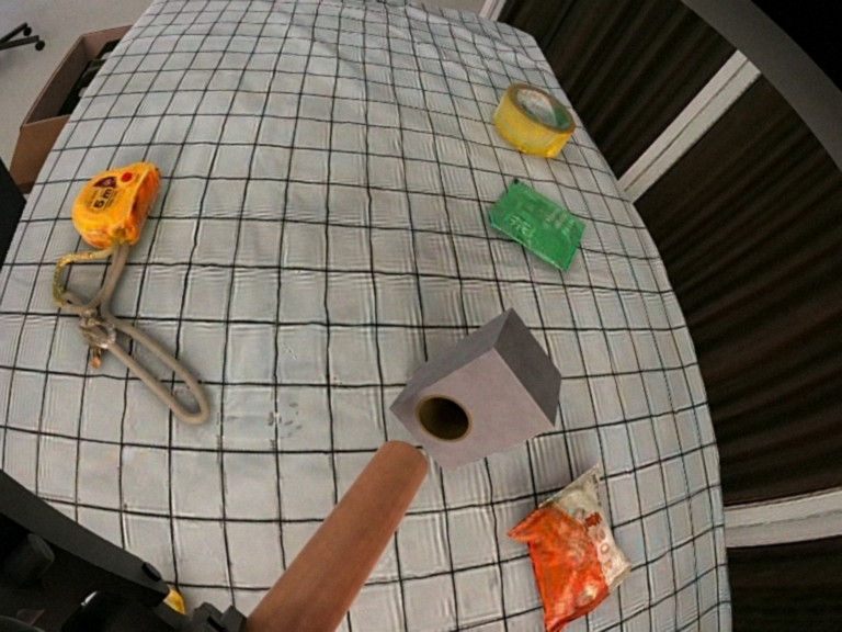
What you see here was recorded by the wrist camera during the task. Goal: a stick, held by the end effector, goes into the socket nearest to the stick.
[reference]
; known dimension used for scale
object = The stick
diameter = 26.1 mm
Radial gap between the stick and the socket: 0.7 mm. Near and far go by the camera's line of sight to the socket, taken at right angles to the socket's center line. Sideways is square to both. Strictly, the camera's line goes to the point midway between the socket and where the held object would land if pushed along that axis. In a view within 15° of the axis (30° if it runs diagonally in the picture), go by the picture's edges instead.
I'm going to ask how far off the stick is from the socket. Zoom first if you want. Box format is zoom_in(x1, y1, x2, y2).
zoom_in(220, 320, 520, 620)
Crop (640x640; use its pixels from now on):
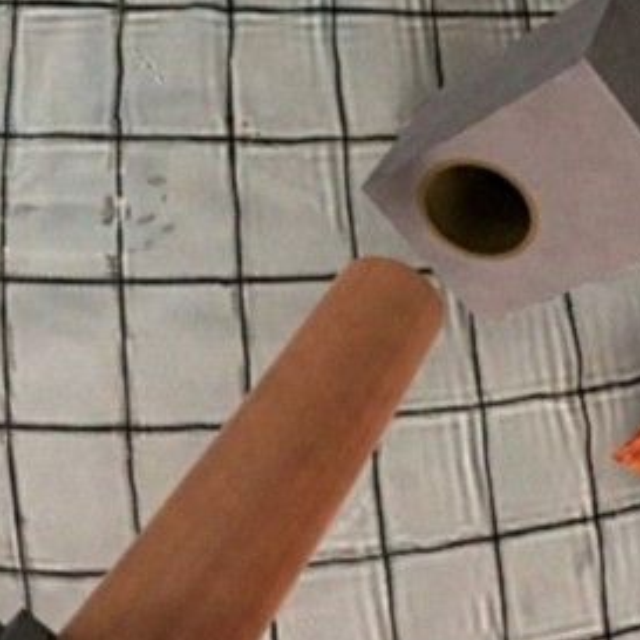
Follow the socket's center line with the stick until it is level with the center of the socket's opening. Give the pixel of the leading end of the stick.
[440, 220]
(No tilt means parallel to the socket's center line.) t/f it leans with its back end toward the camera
true
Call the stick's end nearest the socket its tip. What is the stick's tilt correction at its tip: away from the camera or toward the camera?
The tip needs 3° toward the camera.
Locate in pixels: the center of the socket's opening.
[476, 211]
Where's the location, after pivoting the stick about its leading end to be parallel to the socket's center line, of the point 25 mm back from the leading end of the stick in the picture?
[343, 376]
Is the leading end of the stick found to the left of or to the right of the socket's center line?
Left
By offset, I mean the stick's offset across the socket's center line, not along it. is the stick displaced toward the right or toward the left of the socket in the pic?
toward the left
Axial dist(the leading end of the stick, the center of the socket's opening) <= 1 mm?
No
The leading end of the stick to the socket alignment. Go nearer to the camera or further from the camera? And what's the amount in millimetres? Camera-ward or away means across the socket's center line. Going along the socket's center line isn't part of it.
9 mm nearer
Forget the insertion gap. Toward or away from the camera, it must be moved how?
Toward the camera
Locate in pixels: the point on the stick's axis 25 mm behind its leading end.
[344, 372]
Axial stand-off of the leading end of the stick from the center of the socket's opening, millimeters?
31 mm
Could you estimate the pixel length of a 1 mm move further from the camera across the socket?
3.1
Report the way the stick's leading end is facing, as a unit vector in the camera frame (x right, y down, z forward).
[0.35, -0.33, 0.87]
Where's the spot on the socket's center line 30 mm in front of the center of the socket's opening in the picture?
[432, 290]
